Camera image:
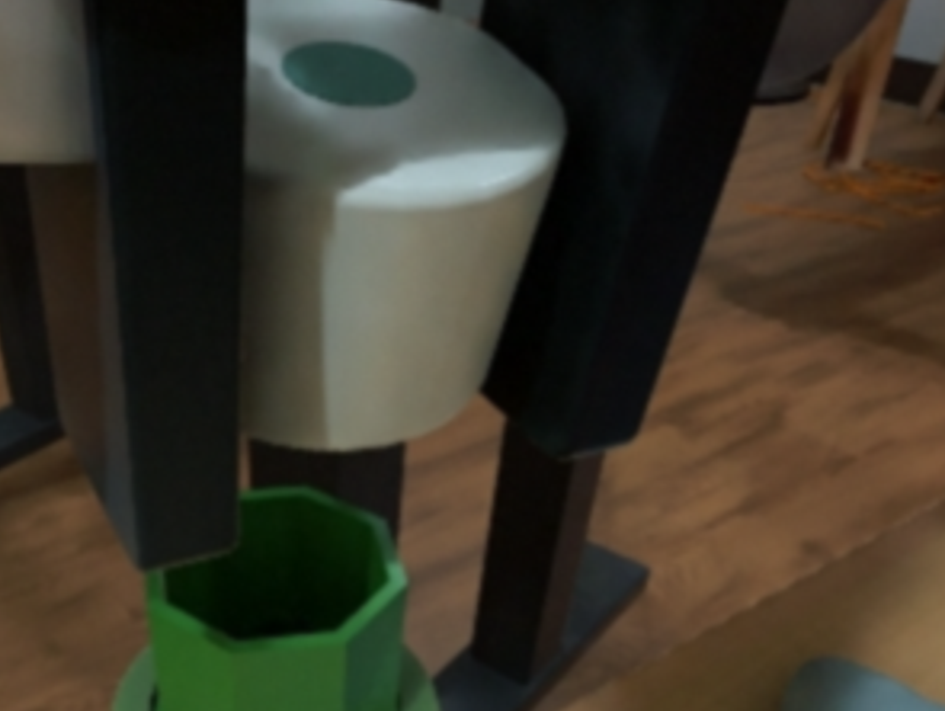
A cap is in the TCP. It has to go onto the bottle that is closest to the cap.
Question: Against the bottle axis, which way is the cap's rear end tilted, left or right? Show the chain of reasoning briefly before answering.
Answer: Lower end at [309, 329]
20 mm back along its center line: [347, 82]
If it were straight, that would be at [311, 61]
The difference has a component of 33.7 px right
At about 14.65 px/mm, that's 33.7 / 14.65 = 2.3 mm
Its rear end leans asin(2.3 / 20) = 7° that way, so its lower end points left
Answer: right
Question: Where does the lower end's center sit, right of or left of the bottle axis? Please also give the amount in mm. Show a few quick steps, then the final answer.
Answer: Lower end at [309, 329], bottle at [272, 561]
Gap along the axis ≈ 19.5 mm
Pushed straight on, it lands at [308, 519]
Its miss has a component of 36.7 px right
Scale that way ≈ 10.71 px/mm
Offset = 36.7 / 10.71 = 3.4 mm
Answer: right, 3.4 mm
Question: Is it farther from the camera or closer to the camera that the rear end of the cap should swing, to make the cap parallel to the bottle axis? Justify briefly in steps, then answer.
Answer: If it were straight, the cap would be seen about 64° from end-on
It's seen about 54° from end-on
Its rear end leans 64 - 54 = 10° closer to the camera, so its lower end points farther from the camera
Answer: farther
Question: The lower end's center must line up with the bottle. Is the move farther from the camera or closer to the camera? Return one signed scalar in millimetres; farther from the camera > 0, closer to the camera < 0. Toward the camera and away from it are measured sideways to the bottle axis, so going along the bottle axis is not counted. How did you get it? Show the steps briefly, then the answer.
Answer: Lower end at [309, 329], bottle at [272, 561]
Gap along the axis ≈ 19.5 mm
Pushed straight on, it lands at [308, 519]
Its miss has a component of 41.6 px farther from the camera
Scale that way ≈ 6.53 px/mm
Offset = 41.6 / 6.53 = 6.4 mm
Answer: -6.4
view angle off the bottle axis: 51°
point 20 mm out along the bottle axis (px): [267, 360]
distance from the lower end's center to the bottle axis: 7.2 mm
